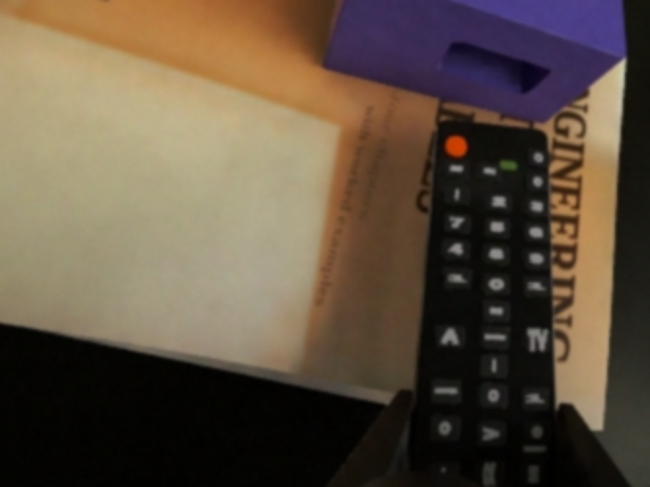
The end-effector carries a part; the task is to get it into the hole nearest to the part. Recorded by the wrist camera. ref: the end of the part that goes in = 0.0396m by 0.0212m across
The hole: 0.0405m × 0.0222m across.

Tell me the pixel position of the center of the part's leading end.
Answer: (489, 132)

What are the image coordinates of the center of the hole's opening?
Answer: (493, 70)

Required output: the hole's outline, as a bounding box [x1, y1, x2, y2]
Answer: [439, 42, 551, 93]

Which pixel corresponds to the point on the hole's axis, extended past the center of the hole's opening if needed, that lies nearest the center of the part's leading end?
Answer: (490, 136)

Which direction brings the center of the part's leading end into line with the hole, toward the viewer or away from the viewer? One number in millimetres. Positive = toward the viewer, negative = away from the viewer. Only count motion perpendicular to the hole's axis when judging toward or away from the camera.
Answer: -3.2

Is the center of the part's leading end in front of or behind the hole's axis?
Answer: in front

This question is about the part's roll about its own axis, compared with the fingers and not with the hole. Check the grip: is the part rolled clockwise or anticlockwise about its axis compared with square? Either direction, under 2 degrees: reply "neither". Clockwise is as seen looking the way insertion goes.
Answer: clockwise

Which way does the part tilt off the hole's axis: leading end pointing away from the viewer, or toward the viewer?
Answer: toward

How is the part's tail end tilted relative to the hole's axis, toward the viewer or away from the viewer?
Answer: away

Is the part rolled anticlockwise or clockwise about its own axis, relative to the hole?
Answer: anticlockwise

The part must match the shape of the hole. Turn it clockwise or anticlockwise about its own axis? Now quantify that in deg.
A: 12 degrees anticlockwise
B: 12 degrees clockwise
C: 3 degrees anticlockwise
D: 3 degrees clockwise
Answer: B

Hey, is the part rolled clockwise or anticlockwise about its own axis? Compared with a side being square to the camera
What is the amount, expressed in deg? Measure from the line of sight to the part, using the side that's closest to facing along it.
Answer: 12 degrees clockwise
